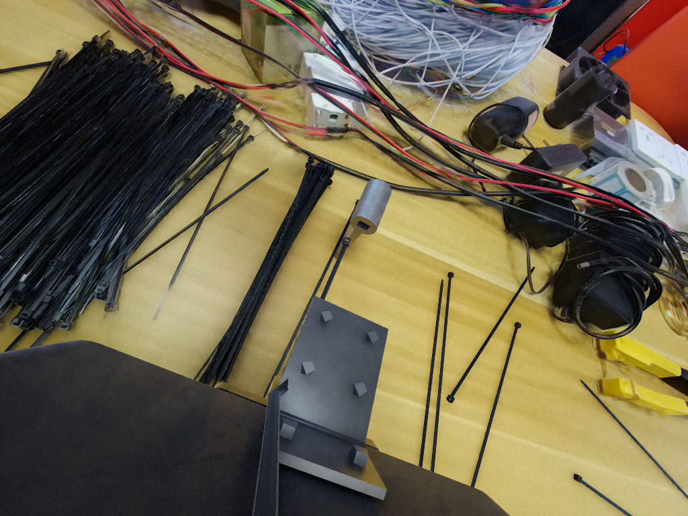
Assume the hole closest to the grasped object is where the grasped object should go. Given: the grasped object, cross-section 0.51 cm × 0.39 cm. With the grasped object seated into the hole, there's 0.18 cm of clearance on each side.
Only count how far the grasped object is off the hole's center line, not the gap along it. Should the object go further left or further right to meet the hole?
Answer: right
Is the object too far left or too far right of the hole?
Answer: left
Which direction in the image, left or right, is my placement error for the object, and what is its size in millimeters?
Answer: Left, 6 mm
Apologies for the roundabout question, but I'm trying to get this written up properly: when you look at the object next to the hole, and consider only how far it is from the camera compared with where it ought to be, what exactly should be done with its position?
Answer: Move it farther from the camera
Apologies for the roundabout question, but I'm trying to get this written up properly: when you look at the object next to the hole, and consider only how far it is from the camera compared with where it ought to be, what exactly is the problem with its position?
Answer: It's too close to the camera
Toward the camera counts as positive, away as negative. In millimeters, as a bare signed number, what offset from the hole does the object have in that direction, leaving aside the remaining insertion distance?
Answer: 10
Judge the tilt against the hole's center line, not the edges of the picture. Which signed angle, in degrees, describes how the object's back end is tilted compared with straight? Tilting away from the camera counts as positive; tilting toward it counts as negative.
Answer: +8°
